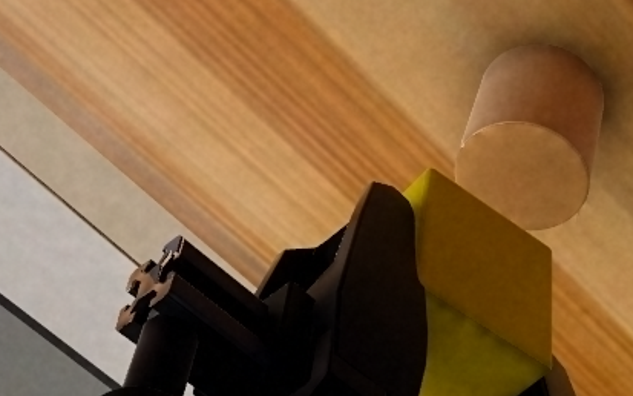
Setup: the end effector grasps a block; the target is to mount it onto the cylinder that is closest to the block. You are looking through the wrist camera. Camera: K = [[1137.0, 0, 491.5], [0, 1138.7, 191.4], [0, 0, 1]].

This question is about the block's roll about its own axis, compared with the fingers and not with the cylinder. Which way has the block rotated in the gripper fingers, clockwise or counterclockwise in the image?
Counterclockwise
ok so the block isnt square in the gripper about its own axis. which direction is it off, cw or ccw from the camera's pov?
ccw
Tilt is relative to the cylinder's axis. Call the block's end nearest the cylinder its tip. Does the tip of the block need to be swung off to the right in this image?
Yes.
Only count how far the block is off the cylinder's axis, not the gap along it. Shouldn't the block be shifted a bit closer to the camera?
No
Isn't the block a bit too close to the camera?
Yes
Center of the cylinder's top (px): [521, 179]
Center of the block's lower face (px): [440, 254]
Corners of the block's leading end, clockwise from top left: [328, 260], [431, 162], [555, 247], [449, 335]
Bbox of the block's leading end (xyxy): [328, 162, 555, 335]
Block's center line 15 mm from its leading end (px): [433, 314]
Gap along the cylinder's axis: 35.2 mm
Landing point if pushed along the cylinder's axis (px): [477, 138]
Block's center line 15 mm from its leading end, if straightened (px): [421, 314]
